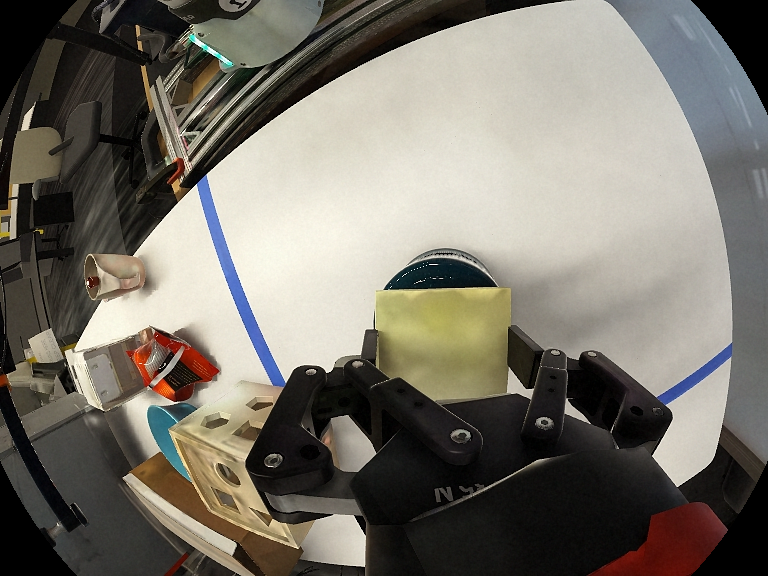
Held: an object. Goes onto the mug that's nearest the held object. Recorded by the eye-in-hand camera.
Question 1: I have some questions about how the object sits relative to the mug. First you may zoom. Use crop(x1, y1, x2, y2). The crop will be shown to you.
crop(310, 190, 610, 490)
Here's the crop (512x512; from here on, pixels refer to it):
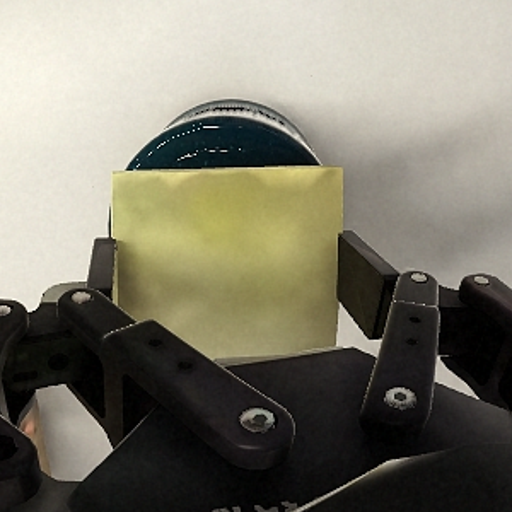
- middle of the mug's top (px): (222, 238)
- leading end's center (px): (223, 281)
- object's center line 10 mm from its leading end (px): (228, 287)
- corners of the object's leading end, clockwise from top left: (111, 166), (329, 166), (320, 378), (112, 387)
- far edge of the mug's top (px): (205, 340)
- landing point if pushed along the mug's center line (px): (227, 253)

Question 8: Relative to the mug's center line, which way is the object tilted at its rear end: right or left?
right

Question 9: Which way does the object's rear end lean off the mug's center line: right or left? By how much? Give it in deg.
right, 11°

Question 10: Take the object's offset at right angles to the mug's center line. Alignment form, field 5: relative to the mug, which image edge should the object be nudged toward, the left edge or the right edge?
Left edge

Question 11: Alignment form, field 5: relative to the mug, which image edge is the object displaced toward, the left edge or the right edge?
Right edge

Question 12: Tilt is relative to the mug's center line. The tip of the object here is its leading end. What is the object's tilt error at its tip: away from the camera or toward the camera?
The tip is off by 12° away from the camera.

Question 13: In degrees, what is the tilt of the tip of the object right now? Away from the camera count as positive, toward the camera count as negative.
+12°

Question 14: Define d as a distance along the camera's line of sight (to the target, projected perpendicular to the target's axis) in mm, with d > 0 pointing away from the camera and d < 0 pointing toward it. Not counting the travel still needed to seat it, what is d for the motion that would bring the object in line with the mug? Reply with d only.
-6

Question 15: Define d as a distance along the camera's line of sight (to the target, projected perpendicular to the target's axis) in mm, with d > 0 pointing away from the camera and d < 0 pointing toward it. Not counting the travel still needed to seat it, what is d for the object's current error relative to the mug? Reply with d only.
6
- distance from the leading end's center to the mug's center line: 7 mm
